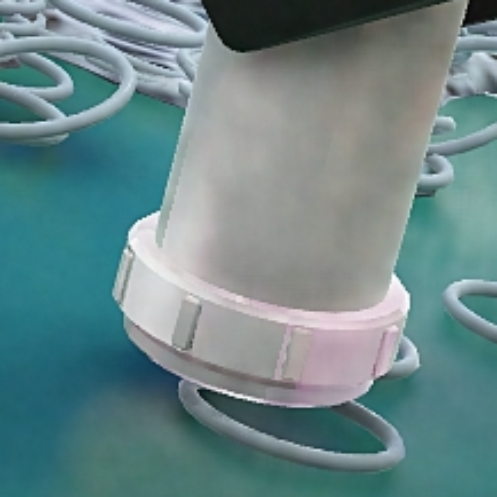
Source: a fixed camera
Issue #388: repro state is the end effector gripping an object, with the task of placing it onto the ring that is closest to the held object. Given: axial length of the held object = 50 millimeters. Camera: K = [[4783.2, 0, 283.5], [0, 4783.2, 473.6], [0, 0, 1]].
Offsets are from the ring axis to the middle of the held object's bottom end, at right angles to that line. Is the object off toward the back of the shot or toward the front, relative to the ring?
Toward the back

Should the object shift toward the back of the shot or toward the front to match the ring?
Toward the front

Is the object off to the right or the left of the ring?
It's off to the left.

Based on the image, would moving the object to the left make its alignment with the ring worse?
Yes

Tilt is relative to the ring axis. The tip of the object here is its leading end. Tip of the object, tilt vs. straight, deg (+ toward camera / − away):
-4°

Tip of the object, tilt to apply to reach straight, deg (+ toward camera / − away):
4°

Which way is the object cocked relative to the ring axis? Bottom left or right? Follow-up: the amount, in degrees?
Right, 2°

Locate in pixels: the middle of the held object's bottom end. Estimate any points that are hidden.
[246, 355]

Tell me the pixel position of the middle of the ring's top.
[294, 411]

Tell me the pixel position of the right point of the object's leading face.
[371, 389]

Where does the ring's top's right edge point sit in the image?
[407, 447]

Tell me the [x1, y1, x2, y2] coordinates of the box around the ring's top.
[180, 365, 407, 460]

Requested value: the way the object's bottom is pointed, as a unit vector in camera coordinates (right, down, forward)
[-0.24, 0.90, 0.37]

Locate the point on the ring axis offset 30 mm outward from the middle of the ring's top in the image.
[379, 139]

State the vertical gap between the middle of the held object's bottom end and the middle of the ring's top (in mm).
2.8 mm

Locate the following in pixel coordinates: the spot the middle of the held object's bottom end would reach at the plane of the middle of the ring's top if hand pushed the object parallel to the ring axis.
[239, 379]

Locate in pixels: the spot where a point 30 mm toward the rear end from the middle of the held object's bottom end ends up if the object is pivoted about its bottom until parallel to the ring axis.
[330, 84]

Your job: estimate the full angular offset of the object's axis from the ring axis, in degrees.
5°
